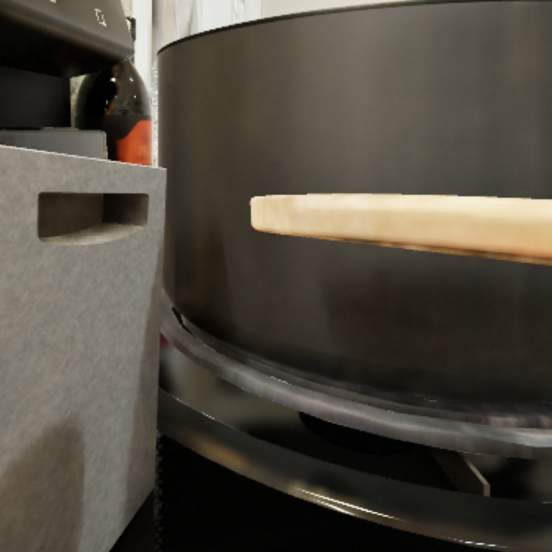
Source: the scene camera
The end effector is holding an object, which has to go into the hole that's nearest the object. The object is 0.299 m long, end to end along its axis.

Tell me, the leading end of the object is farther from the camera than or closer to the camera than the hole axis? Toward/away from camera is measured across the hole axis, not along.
farther

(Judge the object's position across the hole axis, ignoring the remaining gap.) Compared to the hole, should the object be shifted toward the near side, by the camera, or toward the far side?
Toward the near side, 2 mm.

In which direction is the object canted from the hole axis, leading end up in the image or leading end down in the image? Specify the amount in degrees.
down, 1°
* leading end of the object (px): (253, 212)
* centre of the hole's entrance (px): (104, 217)
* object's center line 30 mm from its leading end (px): (468, 223)
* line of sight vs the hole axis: 64°
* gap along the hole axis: 28 mm
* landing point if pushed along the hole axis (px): (109, 202)
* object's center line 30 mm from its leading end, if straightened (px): (468, 226)
